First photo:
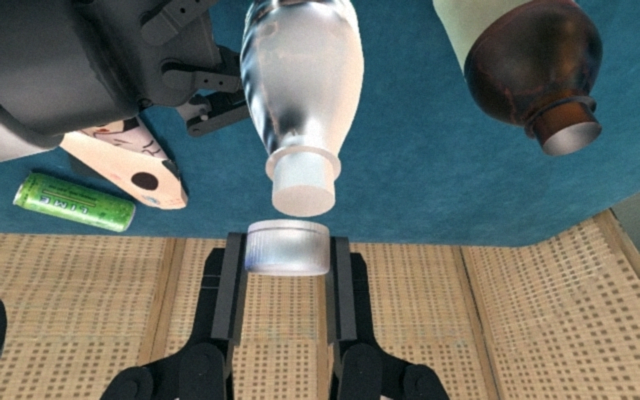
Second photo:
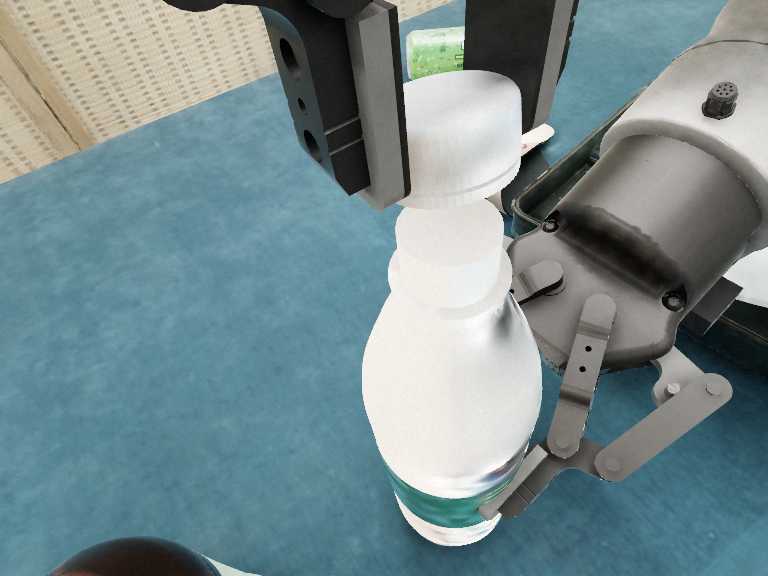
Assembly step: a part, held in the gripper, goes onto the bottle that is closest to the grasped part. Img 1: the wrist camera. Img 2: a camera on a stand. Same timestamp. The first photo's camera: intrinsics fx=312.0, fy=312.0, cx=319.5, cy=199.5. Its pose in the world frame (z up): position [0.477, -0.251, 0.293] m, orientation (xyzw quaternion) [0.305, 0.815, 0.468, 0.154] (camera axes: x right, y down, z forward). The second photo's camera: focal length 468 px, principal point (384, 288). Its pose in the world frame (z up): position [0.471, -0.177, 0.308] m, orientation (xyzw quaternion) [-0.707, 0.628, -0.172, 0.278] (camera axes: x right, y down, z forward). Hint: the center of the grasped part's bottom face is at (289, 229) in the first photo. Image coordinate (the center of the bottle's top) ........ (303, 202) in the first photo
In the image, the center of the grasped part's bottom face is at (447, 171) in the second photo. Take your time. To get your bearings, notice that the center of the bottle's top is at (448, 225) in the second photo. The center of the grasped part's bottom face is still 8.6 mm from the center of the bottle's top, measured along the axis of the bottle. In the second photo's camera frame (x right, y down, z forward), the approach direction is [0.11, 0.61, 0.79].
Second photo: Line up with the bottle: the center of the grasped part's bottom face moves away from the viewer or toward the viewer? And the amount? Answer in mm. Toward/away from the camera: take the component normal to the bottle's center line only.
toward, 8.9 mm
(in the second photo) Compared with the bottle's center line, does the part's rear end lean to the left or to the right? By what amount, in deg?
left, 7°
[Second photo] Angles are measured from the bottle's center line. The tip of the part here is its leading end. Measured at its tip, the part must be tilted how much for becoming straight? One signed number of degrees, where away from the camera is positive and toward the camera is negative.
+11°
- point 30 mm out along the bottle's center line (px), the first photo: (304, 276)
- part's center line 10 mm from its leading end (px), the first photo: (288, 254)
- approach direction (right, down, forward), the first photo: [-0.03, -0.86, 0.51]
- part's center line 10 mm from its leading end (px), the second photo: (441, 130)
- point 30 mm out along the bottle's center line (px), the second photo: (449, 108)
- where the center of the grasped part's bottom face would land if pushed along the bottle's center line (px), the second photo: (447, 199)
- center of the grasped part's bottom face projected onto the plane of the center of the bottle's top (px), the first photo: (289, 210)
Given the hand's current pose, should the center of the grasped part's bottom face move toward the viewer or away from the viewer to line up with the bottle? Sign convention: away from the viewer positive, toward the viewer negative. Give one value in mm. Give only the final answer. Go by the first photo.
-6.7
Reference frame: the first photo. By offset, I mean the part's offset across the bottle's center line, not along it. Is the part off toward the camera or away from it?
away
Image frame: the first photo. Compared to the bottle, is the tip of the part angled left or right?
Right.
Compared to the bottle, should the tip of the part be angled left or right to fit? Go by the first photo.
Left.
